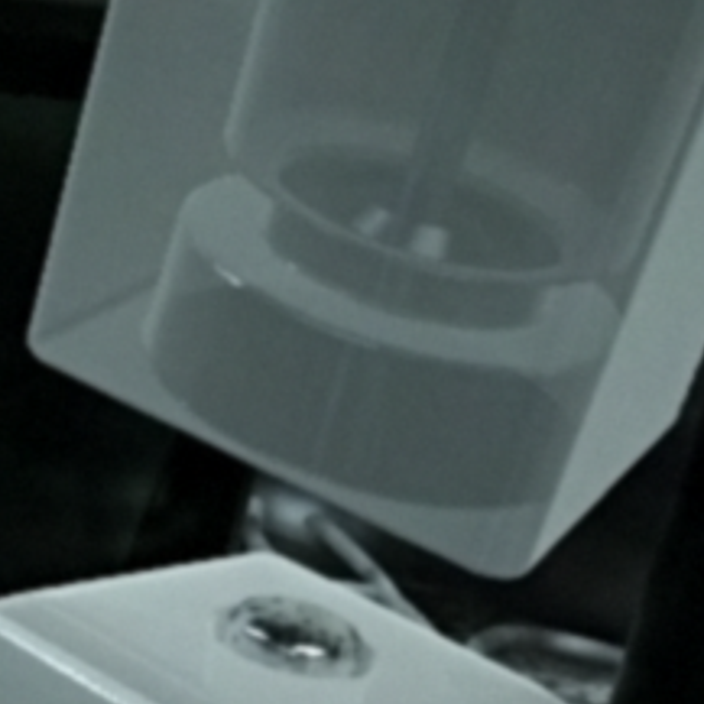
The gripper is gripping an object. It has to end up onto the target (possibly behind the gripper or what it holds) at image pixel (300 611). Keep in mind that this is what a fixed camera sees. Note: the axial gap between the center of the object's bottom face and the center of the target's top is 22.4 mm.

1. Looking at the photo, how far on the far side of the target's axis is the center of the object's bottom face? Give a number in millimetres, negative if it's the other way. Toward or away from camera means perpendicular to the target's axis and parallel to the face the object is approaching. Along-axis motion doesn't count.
-0.4

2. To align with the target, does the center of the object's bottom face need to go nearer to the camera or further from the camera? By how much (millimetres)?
further, 0.4 mm

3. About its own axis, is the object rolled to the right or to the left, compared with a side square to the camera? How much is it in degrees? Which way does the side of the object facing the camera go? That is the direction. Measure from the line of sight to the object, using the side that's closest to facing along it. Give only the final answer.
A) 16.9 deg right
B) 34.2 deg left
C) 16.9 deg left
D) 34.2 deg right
C

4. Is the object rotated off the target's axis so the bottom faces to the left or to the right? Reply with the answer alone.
left

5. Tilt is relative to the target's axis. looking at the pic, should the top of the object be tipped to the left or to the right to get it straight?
left

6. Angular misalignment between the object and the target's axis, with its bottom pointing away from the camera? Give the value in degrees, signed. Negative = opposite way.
9.7
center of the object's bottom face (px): (361, 388)
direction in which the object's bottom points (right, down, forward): [-0.21, 0.87, 0.45]
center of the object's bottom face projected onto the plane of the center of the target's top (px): (305, 614)
